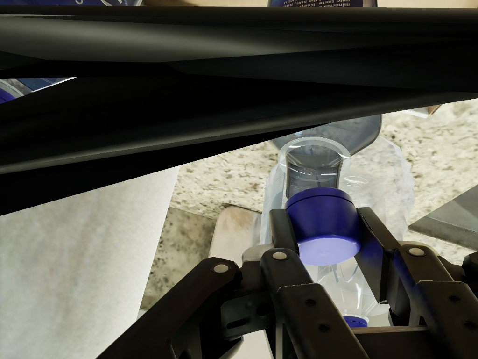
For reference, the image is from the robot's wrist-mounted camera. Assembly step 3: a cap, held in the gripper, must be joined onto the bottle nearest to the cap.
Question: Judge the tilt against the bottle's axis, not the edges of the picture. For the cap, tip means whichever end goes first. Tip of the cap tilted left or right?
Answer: Left
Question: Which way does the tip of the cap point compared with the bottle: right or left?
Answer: Left
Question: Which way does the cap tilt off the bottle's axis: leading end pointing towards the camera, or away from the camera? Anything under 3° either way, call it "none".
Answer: none
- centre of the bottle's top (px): (311, 195)
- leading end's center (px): (317, 205)
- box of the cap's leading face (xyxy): [283, 185, 352, 222]
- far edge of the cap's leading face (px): (316, 222)
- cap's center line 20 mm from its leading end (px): (323, 248)
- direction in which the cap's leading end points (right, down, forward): [0.00, -0.81, 0.58]
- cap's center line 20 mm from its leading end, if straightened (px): (315, 248)
